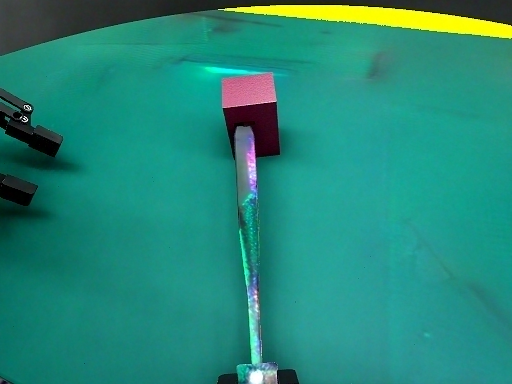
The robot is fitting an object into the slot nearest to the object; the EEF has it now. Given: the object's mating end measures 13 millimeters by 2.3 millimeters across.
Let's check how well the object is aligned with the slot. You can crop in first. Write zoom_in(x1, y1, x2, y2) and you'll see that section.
zoom_in(200, 100, 300, 200)
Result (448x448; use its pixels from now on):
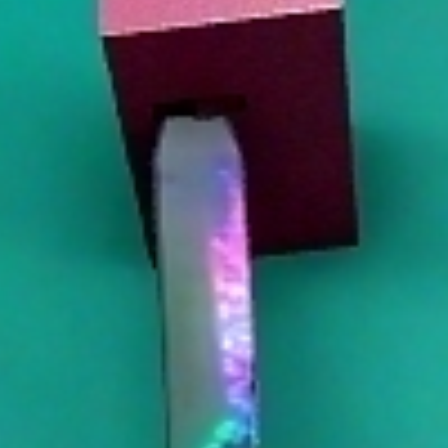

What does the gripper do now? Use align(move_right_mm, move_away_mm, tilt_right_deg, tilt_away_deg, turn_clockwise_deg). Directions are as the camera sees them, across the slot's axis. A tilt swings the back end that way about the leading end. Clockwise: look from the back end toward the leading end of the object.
align(0.5, -1.5, 0, -2, -6)

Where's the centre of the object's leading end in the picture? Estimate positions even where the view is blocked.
(195, 121)

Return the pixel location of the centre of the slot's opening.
(197, 107)

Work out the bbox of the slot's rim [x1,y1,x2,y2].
[146, 92, 248, 122]

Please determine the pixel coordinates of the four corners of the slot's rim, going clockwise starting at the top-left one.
(146, 104), (245, 92), (248, 111), (150, 122)

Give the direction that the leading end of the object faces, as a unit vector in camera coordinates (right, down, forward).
[-0.06, -0.82, 0.57]

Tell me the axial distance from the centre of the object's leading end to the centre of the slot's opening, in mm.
1

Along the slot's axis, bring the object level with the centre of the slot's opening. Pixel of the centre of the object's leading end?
(194, 115)
